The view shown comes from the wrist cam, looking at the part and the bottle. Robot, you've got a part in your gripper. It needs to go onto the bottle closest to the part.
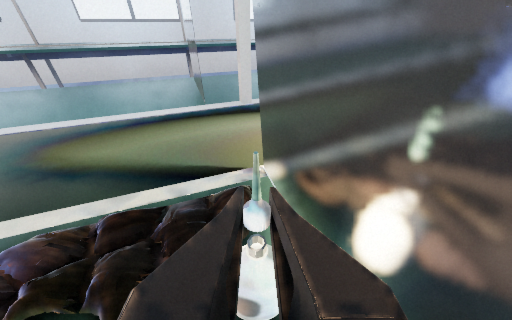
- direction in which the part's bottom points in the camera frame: [0.01, 0.83, 0.56]
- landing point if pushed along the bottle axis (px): (257, 238)
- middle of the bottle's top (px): (256, 242)
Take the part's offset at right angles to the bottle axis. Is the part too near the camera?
No
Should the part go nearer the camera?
Yes
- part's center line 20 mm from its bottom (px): (256, 195)
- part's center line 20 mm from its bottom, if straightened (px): (256, 195)
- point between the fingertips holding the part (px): (256, 194)
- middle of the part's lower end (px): (256, 220)
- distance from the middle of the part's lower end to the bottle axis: 2.7 mm
